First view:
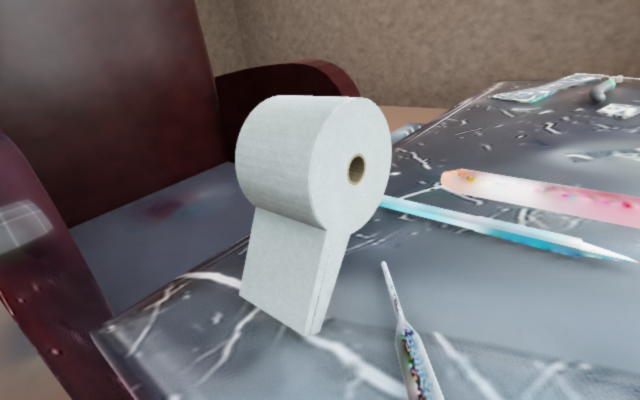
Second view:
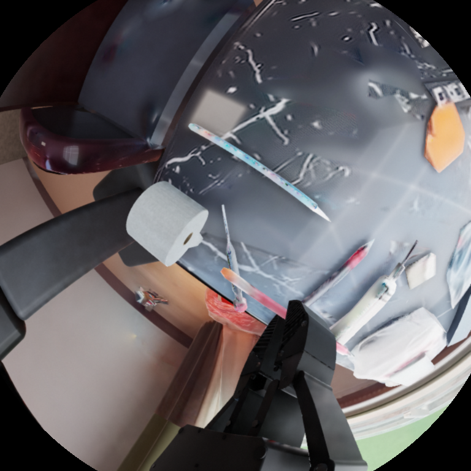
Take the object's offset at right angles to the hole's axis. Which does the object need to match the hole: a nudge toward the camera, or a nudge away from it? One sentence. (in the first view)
It needs a nudge away from the camera.
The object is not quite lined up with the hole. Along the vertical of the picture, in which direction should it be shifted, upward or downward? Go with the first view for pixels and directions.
Downward
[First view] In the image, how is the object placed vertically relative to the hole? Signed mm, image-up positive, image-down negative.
+2.4 mm
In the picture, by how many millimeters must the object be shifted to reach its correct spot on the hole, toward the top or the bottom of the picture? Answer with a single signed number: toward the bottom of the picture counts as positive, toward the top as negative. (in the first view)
+2.4 mm
